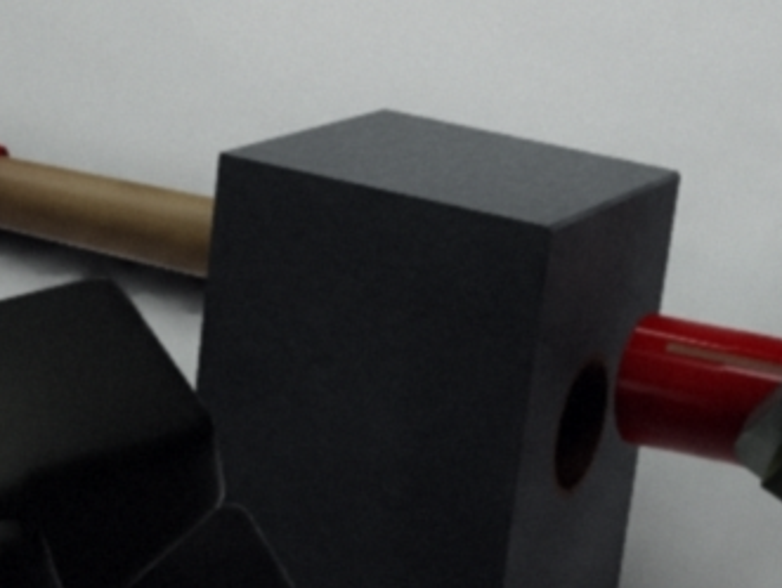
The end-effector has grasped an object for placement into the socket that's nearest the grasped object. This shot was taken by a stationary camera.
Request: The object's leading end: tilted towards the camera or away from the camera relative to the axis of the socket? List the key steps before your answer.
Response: If it were straight, the object would be seen about 73° from end-on
It's seen about 70° from end-on
Its back end leans 73 - 70 = 3° towards the camera, so its leading end points away from the camera
So: Away
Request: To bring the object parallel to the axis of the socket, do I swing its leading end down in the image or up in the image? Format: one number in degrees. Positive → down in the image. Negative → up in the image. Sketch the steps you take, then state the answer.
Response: Leading end at [639, 378]
10 mm back along its center line: [719, 394]
If it were straight, that would be at [719, 397]
The difference has a component of 3.1 px up in the image
At about 8.66 px/mm, that's 3.1 / 8.66 = 0.4 mm
Its back end leans asin(0.4 / 10) = 2° that way, so its leading end points down in the image
So: -2
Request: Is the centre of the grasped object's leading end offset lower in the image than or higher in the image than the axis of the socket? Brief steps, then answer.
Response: Leading end at [639, 378], socket at [581, 424]
Gap along the axis ≈ 7.0 mm
Pushed straight in, it lands at [584, 364]
Its miss has a component of 58.7 px up in the image
Scale that way ≈ 8.42 px/mm
Offset = 58.7 / 8.42 = 7.0 mm
So: Higher
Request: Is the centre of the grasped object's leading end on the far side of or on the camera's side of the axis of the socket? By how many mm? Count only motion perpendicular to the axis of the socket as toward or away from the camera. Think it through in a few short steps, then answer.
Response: Leading end at [639, 378], socket at [581, 424]
Gap along the axis ≈ 7.0 mm
Pushed straight in, it lands at [584, 364]
Its miss has a component of 11.8 px towards the camera
Scale that way ≈ 2.66 px/mm
Offset = 11.8 / 2.66 = 4.4 mm
So: Camera's side, 4.4 mm
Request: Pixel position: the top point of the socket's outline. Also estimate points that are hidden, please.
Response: [598, 358]
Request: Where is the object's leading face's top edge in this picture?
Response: [653, 313]
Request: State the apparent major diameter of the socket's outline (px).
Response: 135 px
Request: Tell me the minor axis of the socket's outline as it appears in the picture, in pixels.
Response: 42 px
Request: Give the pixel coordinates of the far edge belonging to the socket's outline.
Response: [602, 428]
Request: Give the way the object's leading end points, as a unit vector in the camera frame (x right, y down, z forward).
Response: [-0.90, -0.18, 0.39]
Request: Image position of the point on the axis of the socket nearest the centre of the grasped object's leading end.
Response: [635, 438]
